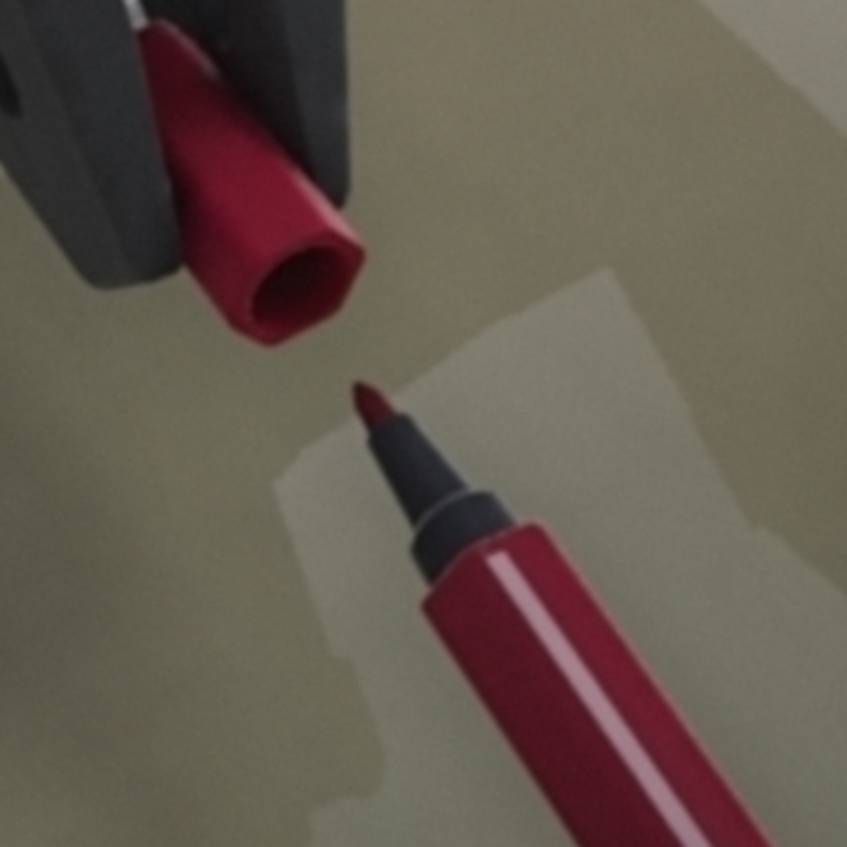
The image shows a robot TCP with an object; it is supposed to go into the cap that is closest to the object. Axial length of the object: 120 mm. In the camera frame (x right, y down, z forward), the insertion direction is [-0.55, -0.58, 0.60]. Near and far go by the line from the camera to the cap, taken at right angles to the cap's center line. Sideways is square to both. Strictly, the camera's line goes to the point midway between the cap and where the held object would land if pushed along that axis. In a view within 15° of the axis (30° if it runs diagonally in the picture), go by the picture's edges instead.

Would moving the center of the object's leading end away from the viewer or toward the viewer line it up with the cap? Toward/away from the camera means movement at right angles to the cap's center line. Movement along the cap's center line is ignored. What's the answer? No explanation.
Toward
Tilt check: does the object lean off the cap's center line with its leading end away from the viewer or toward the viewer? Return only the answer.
Toward
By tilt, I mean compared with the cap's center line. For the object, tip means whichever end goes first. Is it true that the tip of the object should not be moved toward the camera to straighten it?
Yes
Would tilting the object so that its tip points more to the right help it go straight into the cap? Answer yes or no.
no
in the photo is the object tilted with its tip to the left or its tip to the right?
right
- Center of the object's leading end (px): (354, 381)
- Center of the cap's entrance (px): (299, 290)
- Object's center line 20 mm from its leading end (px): (506, 601)
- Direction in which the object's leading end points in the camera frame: [-0.53, -0.65, 0.54]
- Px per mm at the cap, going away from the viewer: 8.0
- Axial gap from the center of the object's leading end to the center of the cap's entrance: 7.6 mm
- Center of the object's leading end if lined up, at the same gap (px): (353, 359)
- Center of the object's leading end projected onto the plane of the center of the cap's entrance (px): (301, 312)
